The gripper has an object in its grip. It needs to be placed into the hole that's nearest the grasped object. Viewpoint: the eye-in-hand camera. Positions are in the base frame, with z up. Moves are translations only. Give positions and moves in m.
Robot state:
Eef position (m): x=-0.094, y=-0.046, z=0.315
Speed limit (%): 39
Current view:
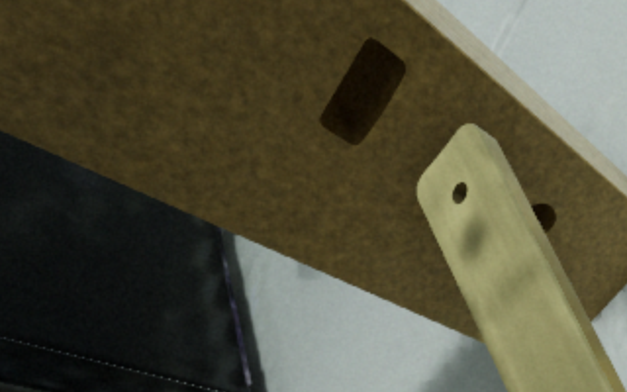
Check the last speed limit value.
39%

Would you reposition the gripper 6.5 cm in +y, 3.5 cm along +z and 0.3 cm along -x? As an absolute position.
x=-0.097, y=0.019, z=0.350
